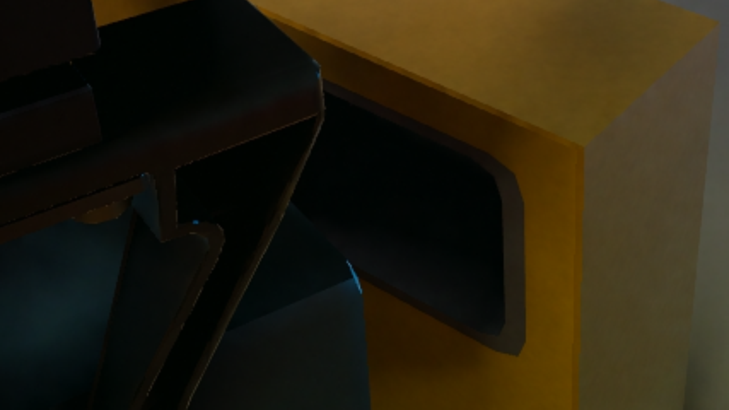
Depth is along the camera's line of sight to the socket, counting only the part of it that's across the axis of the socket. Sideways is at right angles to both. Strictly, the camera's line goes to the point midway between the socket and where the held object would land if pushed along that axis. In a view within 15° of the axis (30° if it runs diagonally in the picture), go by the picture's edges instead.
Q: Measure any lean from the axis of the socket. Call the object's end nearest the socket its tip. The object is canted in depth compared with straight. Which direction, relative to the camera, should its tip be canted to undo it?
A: Away from the camera

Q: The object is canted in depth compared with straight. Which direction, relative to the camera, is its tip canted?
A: Toward the camera

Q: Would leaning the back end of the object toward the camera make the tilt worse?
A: No

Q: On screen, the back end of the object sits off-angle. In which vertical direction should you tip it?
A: Down

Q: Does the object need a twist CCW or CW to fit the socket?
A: It needs a 3° twist CW.

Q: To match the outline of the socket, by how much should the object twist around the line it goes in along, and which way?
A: Clockwise, 3°.

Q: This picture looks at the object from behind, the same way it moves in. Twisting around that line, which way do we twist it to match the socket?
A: Clockwise.

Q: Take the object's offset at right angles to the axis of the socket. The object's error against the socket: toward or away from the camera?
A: Toward

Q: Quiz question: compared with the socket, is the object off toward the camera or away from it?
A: Toward it

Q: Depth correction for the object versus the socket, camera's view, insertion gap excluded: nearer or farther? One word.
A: farther

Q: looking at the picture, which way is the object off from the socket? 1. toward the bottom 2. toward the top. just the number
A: 1

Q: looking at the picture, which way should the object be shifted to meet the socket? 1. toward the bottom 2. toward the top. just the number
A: 2

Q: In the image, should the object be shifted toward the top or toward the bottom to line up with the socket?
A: Toward the top
